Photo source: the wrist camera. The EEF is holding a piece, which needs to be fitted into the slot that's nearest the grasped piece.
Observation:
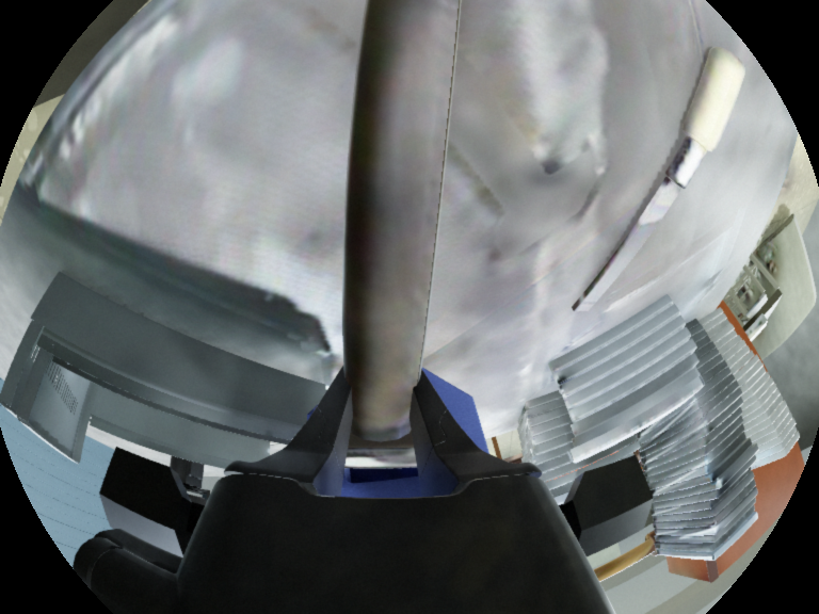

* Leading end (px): [389, 450]
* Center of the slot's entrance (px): [399, 454]
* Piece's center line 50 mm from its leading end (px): [392, 399]
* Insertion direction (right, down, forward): [-0.07, 0.69, 0.72]
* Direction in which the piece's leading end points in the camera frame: [-0.07, 0.83, 0.55]

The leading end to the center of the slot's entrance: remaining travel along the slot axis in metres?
Hard to tell from nearly end-on: roughly 0.000 to 0.018 m. A side view would settle it.
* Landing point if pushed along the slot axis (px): [389, 453]

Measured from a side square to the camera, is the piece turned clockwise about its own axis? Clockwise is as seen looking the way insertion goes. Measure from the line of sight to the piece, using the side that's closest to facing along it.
No

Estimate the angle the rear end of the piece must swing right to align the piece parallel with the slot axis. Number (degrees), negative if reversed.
0

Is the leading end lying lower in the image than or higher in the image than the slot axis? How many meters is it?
Higher, 0.001 m

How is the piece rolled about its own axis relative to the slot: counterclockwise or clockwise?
Clockwise

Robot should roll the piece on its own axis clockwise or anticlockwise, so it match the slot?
anticlockwise

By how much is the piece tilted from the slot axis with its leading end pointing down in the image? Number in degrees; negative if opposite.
13
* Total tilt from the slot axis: 13°
